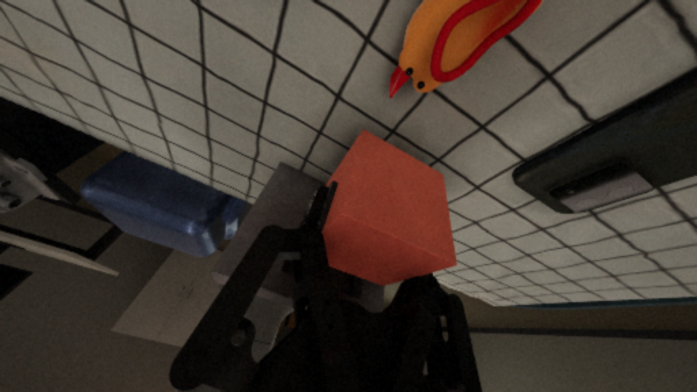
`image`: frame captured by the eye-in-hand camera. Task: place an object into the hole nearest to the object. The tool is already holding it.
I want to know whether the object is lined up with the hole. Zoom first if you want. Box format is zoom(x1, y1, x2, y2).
zoom(250, 130, 480, 360)
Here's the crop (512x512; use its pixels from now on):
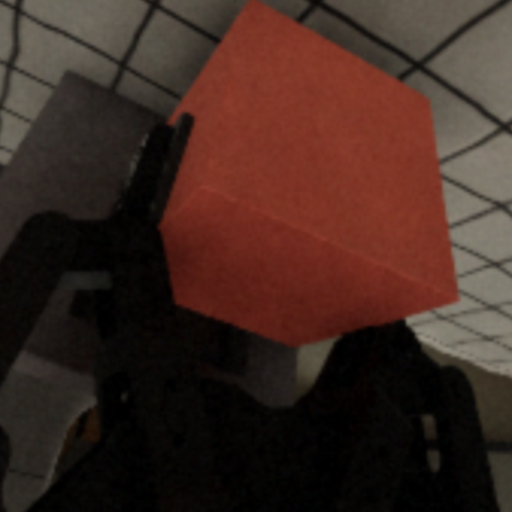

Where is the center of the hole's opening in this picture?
[185, 256]

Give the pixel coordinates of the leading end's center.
[226, 225]

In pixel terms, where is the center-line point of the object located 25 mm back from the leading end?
[259, 197]

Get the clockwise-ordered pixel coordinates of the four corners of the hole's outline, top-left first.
[135, 152], [271, 214], [244, 377], [67, 313]

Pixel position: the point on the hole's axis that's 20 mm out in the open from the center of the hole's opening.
[205, 240]

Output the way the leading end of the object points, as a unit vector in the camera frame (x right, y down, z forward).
[-0.44, 0.50, 0.75]

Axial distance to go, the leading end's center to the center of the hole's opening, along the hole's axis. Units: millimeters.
Hard to tell from this far: probably 12 to 32 mm. A closer look would help.

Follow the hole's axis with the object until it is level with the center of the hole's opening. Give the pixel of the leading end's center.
[197, 248]

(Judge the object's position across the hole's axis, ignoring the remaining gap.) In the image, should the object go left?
Yes

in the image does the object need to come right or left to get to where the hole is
left

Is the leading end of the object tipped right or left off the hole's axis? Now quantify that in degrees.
1 degree left

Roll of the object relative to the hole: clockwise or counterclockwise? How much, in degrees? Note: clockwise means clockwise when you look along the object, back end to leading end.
1 degree counterclockwise

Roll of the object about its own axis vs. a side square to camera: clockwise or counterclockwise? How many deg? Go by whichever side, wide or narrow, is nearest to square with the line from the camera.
34 degrees counterclockwise

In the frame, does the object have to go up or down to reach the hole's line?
It has to go down in the frame.

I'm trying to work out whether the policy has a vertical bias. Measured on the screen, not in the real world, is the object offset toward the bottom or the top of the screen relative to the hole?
Top
